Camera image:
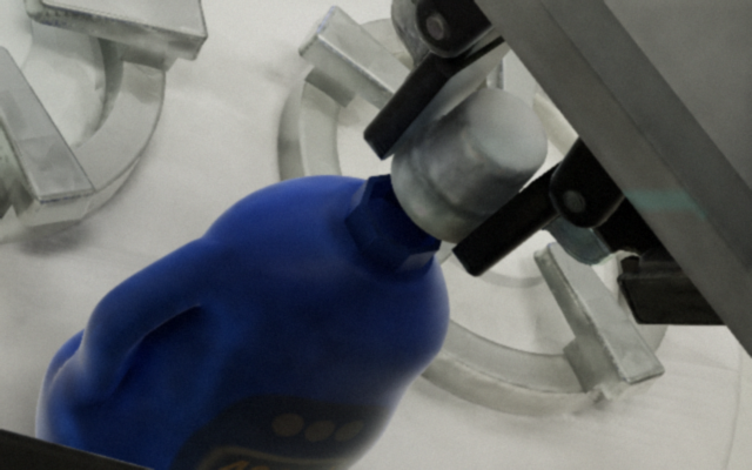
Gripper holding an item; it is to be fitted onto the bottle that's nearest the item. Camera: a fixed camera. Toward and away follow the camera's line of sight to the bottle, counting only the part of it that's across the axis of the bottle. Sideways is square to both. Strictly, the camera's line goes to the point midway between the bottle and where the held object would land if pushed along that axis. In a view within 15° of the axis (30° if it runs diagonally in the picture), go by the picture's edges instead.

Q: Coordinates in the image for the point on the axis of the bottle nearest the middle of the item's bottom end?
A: (419, 197)
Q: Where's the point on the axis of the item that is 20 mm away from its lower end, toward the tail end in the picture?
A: (497, 138)
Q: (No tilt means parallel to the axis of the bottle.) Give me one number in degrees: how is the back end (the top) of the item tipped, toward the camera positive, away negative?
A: +6°
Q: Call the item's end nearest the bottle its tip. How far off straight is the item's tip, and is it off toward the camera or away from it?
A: 6°, away from the camera
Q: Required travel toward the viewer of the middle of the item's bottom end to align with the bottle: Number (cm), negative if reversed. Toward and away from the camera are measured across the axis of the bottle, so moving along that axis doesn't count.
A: 0.7
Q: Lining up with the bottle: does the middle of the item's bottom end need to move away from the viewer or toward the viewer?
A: toward
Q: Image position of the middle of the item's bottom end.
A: (443, 190)
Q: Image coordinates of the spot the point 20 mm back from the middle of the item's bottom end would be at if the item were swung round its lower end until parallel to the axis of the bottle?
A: (500, 131)
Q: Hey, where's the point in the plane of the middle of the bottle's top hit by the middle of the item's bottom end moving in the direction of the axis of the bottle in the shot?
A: (429, 205)
